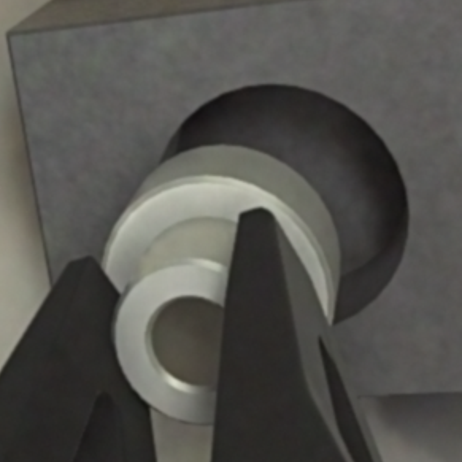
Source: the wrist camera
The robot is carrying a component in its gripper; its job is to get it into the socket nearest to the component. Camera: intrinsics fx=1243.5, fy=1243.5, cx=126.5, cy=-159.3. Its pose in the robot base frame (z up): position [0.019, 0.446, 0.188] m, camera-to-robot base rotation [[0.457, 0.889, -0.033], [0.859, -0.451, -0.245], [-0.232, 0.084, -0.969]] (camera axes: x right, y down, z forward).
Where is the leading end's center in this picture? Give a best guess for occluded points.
[229, 252]

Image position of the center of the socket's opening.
[278, 208]

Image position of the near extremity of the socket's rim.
[319, 92]

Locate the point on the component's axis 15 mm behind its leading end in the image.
[210, 301]

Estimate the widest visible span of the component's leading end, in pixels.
225

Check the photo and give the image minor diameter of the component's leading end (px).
203

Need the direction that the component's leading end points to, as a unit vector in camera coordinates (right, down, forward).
[0.23, -0.08, 0.97]

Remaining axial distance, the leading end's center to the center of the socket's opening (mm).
2.0 mm

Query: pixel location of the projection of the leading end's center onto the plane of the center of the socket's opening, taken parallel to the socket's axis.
[231, 246]

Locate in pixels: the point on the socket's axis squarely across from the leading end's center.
[277, 214]

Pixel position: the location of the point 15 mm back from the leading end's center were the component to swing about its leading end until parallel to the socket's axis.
[210, 302]

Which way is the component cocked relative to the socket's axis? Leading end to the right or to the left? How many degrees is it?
0.0°

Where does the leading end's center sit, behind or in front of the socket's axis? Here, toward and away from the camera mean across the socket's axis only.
Behind

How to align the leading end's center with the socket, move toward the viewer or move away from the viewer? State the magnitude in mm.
7.5 mm toward

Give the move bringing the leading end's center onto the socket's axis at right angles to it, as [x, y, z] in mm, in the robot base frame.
[-2.2, 8.3, 0.0]

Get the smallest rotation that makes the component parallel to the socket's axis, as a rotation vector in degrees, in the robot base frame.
[0, 0, 0]

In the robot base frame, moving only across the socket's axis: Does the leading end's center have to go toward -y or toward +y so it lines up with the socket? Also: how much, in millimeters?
8.3 mm +y

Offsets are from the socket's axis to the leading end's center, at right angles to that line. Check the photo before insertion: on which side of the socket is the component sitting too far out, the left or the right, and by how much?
The left, 4.2 mm
